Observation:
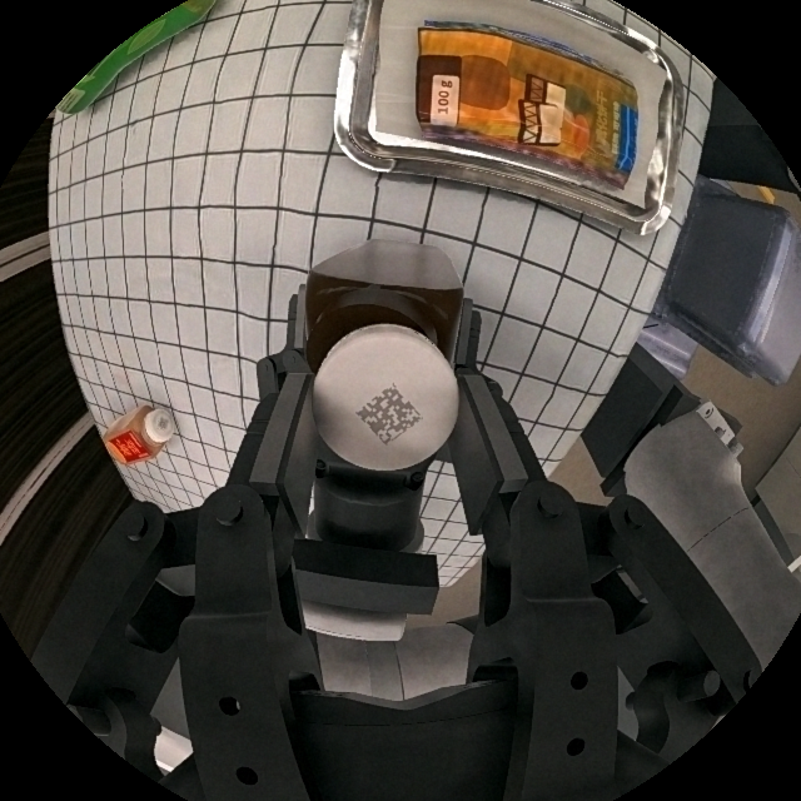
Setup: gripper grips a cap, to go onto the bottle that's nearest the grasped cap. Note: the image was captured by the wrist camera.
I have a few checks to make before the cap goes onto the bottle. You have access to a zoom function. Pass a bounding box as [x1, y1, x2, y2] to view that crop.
[280, 280, 520, 520]
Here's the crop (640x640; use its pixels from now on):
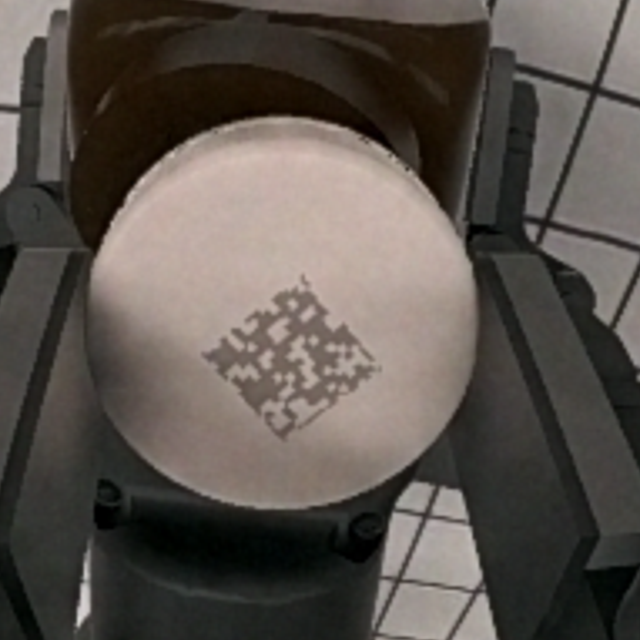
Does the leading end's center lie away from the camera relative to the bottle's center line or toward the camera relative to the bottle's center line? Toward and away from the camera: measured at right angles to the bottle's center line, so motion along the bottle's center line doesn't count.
Toward
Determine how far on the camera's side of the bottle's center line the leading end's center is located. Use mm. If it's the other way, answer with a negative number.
1
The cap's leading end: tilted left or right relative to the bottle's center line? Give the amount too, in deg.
Left, 4°
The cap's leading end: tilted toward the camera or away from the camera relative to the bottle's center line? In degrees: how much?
Away, 16°
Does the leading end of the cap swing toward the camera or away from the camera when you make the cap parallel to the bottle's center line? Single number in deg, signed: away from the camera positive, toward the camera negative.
-16
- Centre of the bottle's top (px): [234, 262]
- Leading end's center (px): [279, 297]
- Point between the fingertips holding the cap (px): [281, 358]
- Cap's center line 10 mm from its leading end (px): [282, 331]
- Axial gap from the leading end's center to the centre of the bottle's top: 7 mm
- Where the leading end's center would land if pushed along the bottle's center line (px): [286, 263]
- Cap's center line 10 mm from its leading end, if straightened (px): [269, 354]
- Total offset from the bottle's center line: 6 mm
